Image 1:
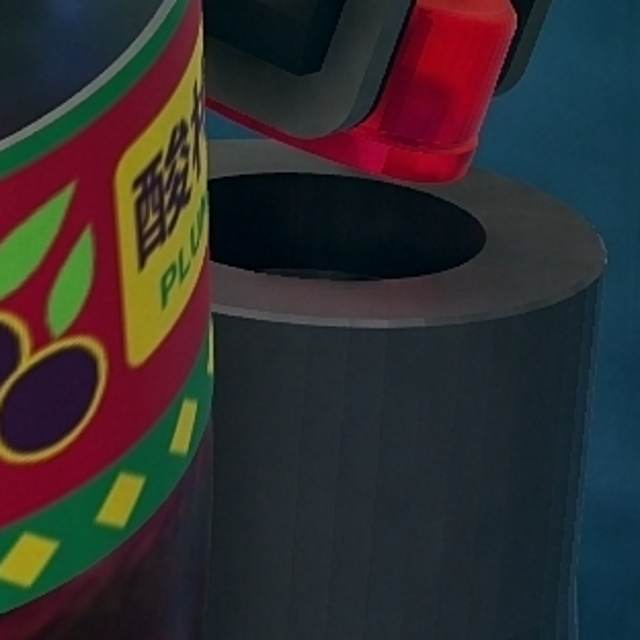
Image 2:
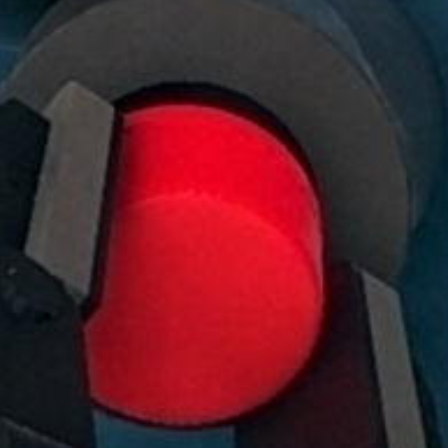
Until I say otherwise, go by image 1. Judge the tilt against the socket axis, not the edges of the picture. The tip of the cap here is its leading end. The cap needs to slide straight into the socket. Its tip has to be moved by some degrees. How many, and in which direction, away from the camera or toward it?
2.5 degrees, away from the camera.
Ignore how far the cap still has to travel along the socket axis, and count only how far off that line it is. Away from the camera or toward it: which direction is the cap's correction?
Away from the camera.
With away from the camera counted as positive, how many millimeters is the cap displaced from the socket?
-1 mm
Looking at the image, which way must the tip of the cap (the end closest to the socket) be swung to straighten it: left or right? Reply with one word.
right
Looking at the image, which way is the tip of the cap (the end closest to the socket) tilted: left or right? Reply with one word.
left
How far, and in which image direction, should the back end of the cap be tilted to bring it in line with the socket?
15.7° to the left
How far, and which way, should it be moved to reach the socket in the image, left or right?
2 mm right
